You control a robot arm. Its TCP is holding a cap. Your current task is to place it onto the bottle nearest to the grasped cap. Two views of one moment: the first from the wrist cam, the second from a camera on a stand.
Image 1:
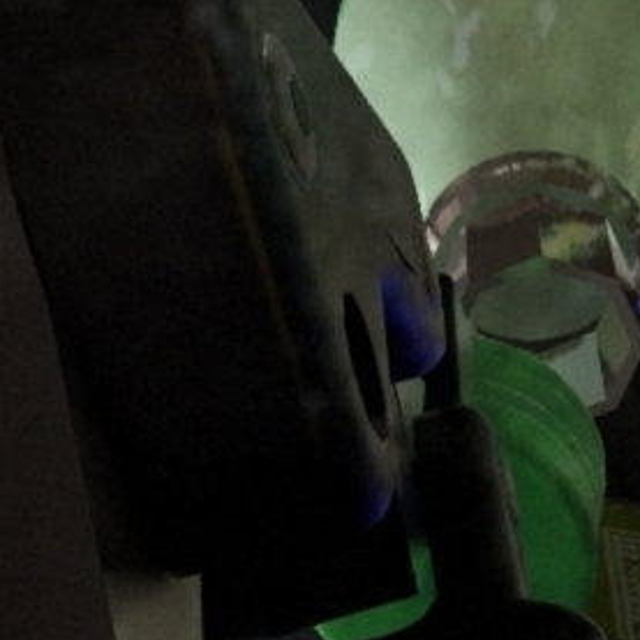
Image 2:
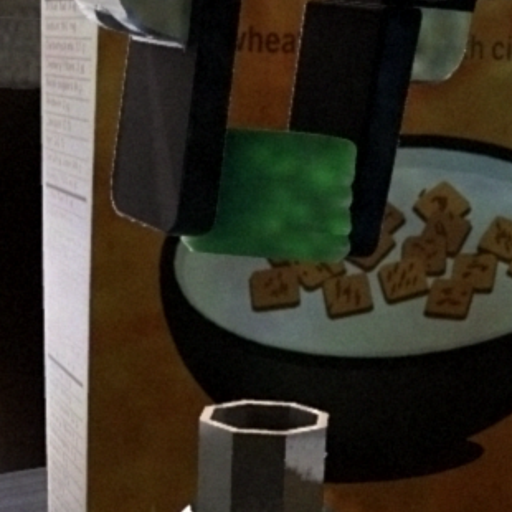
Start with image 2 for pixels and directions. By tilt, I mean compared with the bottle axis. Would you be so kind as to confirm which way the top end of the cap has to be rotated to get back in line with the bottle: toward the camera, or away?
Toward
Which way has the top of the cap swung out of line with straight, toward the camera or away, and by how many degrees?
Away from the camera, 7°
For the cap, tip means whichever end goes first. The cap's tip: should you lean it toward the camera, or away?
away
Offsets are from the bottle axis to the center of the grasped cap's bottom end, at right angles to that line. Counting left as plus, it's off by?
1.0 mm
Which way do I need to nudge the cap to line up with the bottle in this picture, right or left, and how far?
Right, 1.0 mm
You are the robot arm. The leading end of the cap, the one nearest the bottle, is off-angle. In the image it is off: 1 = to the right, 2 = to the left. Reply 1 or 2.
2
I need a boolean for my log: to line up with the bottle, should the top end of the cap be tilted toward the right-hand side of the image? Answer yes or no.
no
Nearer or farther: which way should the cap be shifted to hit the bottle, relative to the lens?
Nearer
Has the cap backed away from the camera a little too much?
Yes
